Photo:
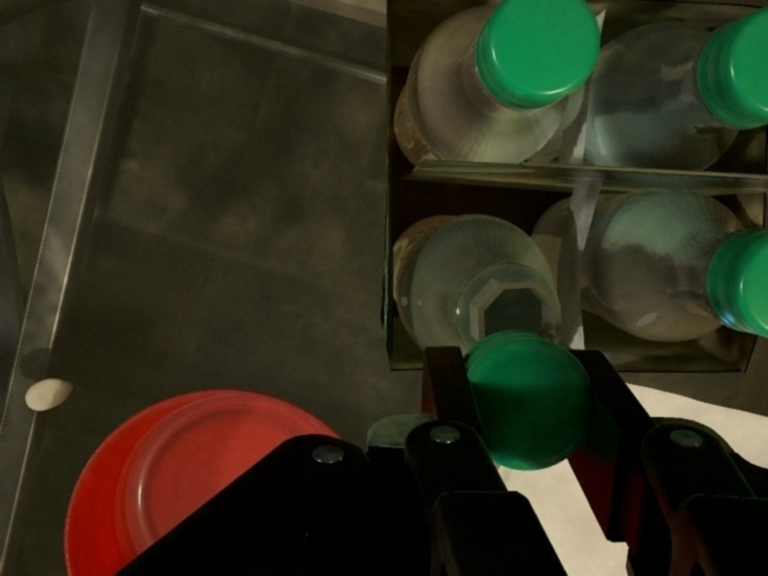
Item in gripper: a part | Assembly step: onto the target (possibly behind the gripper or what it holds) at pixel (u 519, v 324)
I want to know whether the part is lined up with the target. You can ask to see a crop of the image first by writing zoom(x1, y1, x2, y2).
zoom(350, 210, 620, 480)
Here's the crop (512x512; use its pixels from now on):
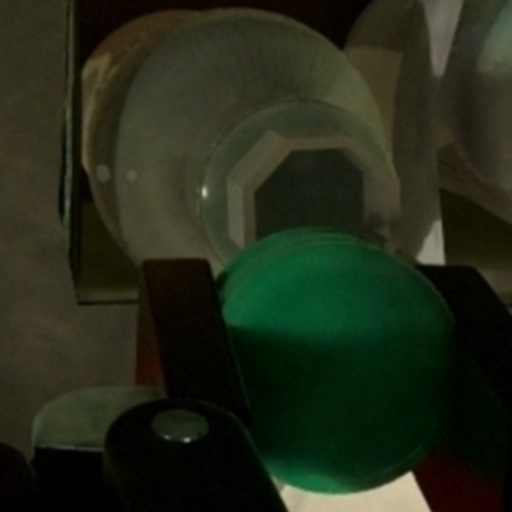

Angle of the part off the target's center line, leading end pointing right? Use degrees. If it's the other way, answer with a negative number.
2

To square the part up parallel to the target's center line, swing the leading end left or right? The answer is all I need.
Left

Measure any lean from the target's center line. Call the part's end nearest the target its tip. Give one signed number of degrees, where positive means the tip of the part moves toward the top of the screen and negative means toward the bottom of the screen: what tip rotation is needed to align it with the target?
2

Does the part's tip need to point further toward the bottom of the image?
No

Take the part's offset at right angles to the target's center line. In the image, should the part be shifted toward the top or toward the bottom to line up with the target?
Toward the top

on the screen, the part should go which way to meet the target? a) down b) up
b
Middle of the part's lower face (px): [311, 341]
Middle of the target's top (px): [322, 216]
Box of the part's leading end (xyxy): [195, 226, 426, 456]
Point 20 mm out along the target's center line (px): [362, 243]

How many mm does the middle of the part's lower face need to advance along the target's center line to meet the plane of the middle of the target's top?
Can't tell exactly from nearly end-on: about 3 to 22 mm. A side view would help.
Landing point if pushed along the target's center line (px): [282, 310]
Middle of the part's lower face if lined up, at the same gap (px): [355, 238]
